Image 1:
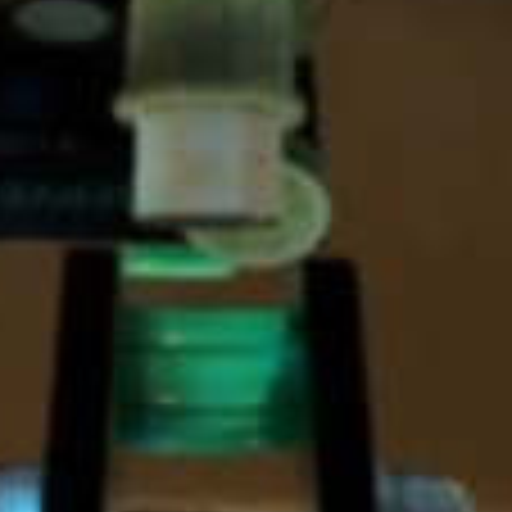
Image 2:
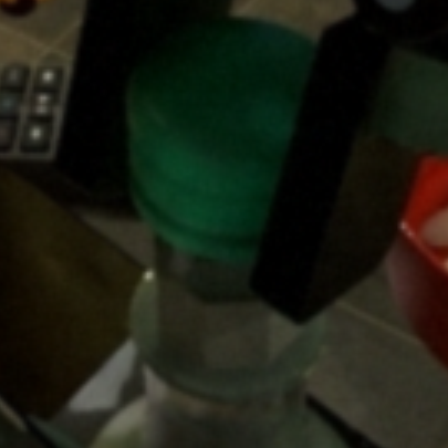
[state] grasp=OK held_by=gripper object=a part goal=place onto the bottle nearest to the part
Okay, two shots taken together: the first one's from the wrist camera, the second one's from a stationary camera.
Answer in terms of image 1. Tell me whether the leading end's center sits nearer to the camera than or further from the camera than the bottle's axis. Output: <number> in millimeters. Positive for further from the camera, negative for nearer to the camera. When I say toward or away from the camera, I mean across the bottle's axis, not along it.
0.0
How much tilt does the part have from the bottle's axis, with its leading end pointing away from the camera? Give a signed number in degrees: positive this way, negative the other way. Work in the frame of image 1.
-0.8
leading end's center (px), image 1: [208, 309]
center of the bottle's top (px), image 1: [207, 221]
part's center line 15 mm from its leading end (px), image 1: [207, 427]
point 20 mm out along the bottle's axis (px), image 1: [204, 374]
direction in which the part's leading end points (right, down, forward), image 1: [0.01, -0.98, 0.19]
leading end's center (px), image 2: [235, 181]
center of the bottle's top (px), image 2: [230, 243]
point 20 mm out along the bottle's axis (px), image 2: [234, 130]
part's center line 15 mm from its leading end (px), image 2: [238, 93]
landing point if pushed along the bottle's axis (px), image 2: [232, 244]
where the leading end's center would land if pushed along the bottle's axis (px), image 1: [210, 222]
